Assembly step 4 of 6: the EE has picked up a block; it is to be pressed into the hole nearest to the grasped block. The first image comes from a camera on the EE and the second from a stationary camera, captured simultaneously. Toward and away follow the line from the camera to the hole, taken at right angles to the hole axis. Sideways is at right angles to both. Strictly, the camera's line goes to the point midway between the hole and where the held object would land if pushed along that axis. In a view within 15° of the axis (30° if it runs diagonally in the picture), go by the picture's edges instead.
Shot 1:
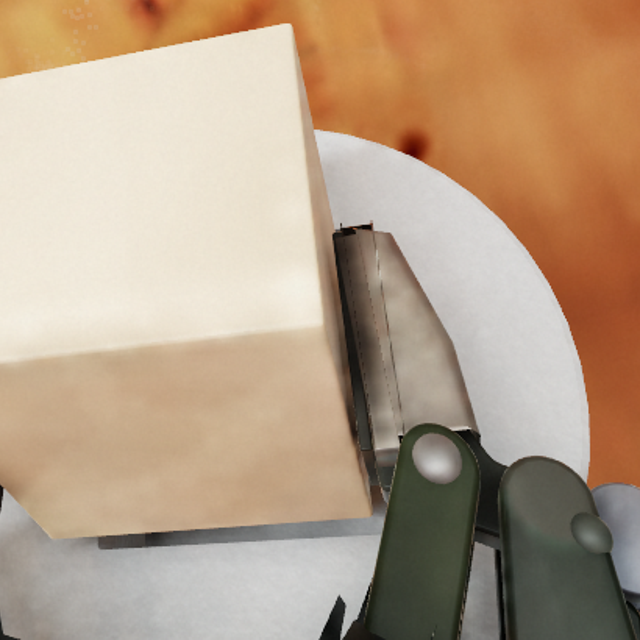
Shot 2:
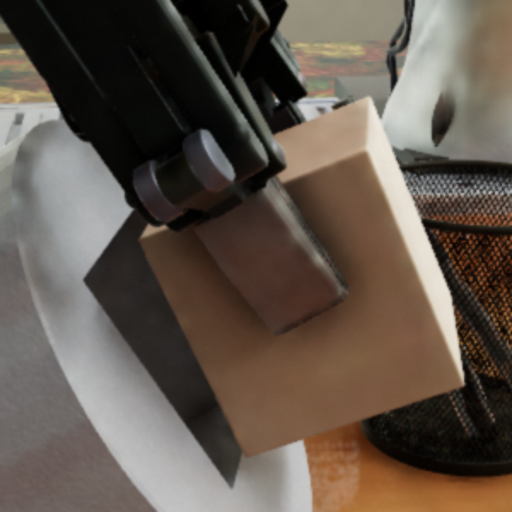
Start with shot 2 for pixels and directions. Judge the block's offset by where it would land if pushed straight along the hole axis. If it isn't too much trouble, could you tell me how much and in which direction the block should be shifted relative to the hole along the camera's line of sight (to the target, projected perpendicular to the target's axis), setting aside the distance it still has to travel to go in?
4 mm toward the camera

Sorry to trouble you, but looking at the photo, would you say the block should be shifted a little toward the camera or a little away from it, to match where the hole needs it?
toward

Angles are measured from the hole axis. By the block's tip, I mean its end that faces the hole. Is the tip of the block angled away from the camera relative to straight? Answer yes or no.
no

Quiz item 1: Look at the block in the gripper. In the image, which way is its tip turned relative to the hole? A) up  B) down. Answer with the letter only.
A

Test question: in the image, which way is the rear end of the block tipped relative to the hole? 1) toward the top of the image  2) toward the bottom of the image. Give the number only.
2

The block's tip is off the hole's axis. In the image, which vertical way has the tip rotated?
Up

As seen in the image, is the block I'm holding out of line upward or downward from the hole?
upward

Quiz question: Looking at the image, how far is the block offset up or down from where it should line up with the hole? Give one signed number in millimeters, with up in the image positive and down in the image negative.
+3 mm
